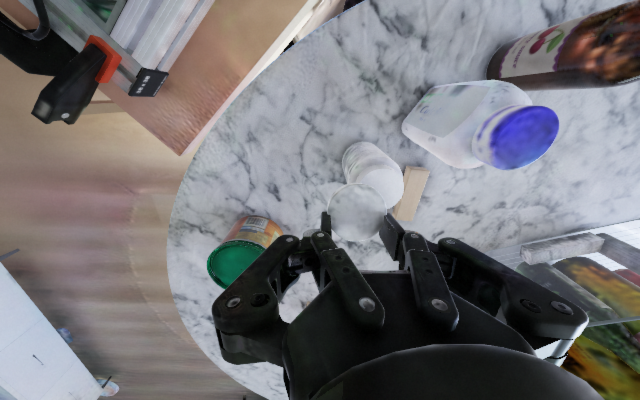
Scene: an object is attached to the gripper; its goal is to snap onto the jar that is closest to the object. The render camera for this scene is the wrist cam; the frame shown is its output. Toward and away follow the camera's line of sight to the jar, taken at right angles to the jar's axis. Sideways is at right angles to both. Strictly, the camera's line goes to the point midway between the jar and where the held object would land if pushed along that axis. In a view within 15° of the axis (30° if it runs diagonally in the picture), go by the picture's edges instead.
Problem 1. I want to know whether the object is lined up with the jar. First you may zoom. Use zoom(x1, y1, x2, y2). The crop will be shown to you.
zoom(270, 110, 460, 300)
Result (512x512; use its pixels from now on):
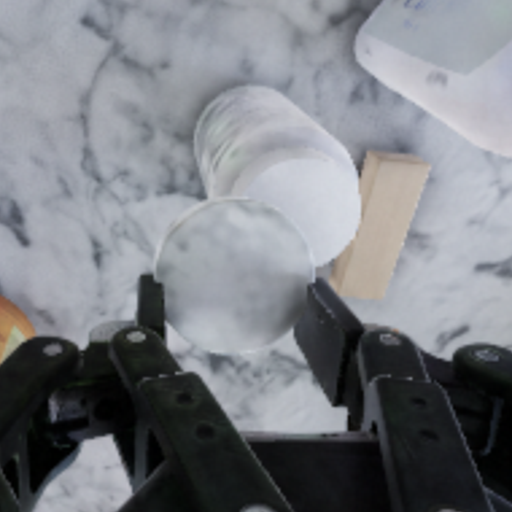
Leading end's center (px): (227, 269)
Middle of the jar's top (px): (297, 217)
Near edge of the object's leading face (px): (192, 203)
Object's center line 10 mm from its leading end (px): (233, 276)
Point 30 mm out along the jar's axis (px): (325, 261)
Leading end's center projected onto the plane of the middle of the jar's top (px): (221, 249)
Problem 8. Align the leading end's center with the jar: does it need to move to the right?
Yes
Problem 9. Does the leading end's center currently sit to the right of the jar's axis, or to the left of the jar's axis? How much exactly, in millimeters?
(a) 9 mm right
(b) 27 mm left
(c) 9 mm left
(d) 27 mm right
b
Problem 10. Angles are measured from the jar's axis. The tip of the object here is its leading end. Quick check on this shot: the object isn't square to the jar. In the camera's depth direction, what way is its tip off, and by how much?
Away from the camera, 16.1°
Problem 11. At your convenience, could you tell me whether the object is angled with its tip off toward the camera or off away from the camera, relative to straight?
Away
